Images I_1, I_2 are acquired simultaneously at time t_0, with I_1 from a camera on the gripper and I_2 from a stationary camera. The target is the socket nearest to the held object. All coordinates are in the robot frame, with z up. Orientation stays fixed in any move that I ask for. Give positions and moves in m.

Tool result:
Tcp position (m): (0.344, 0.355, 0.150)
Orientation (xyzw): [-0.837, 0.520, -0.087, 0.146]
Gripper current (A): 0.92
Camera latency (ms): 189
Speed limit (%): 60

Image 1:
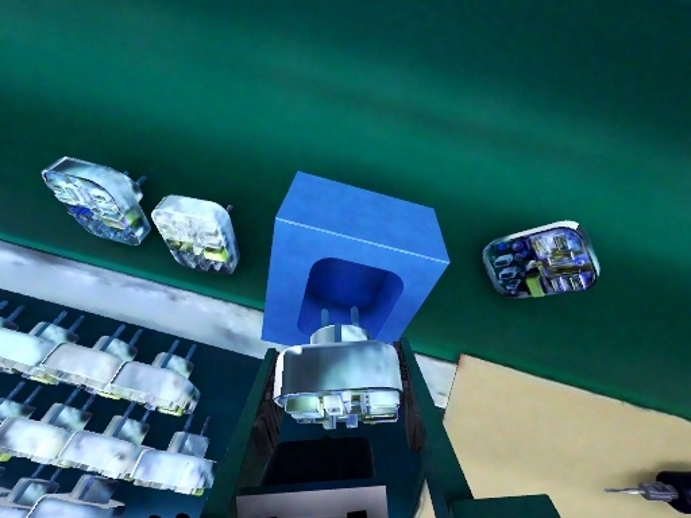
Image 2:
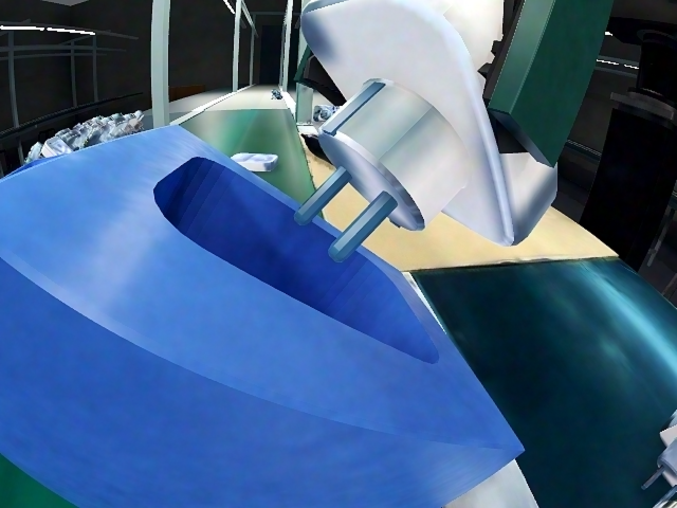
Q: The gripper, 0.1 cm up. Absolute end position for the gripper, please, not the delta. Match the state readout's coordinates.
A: (0.344, 0.355, 0.151)
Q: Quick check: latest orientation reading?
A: [-0.837, 0.520, -0.087, 0.146]
